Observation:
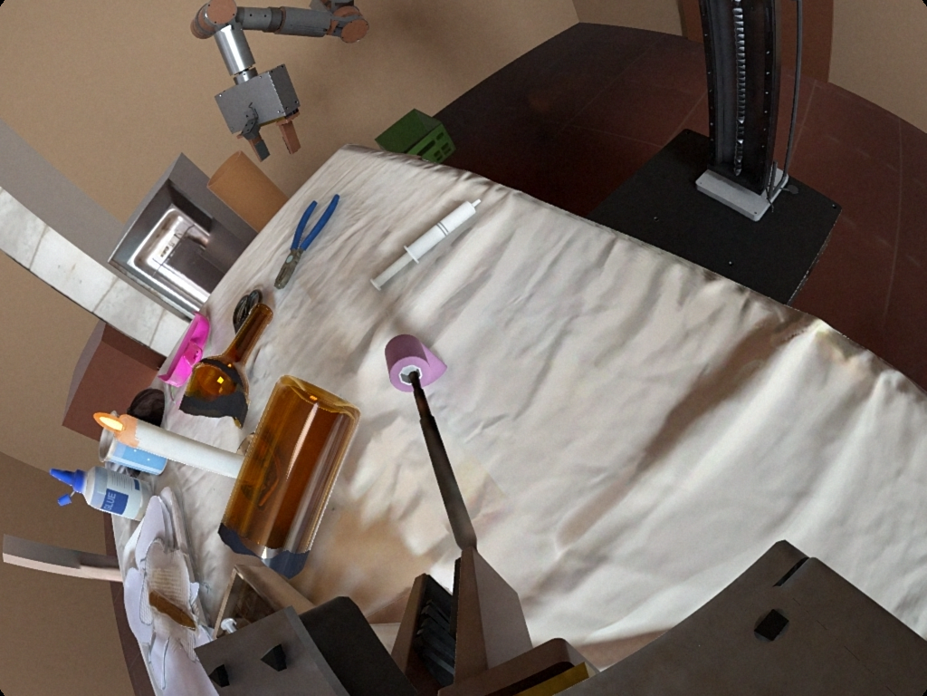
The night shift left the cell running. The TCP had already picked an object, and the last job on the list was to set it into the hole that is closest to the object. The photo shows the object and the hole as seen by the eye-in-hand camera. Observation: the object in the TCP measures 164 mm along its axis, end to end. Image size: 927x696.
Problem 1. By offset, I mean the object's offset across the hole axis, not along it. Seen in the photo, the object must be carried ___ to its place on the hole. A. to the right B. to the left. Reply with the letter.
B

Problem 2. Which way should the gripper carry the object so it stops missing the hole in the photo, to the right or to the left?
It should carry it to the left.

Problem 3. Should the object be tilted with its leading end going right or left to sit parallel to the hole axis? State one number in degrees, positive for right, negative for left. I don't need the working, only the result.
0

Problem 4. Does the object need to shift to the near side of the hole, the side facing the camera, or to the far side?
far

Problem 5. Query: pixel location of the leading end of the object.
[413, 374]

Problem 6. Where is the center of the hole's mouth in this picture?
[410, 375]

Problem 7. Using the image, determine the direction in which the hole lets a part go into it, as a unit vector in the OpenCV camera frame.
[-0.27, -0.48, 0.84]

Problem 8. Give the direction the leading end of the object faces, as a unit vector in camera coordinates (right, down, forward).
[-0.26, -0.47, 0.84]

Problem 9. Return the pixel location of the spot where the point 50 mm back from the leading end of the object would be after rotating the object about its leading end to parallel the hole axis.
[429, 425]

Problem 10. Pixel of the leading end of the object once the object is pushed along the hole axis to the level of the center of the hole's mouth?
[412, 371]

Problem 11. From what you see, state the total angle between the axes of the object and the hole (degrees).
1°
